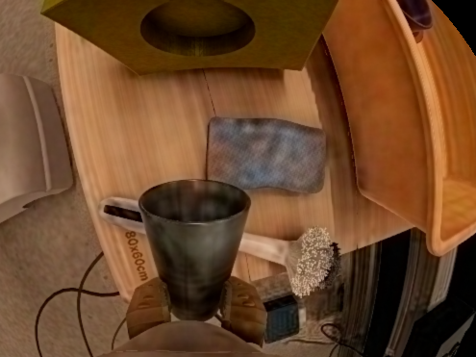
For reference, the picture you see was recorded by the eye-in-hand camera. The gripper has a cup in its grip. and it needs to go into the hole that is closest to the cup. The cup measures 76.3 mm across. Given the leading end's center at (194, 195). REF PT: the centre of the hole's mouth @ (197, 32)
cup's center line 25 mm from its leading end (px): (194, 228)
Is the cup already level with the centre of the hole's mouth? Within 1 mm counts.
no
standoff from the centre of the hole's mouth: 114 mm
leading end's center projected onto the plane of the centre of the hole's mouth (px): (196, 38)
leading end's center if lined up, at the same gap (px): (195, 197)
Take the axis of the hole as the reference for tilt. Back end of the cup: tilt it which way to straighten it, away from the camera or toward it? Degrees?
Toward the camera, 14°
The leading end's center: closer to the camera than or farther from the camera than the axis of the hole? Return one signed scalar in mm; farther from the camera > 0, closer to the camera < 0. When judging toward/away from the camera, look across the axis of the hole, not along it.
9
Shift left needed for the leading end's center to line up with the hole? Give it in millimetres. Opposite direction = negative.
-1
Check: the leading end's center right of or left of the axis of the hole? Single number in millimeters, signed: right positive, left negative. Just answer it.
-1
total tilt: 14°
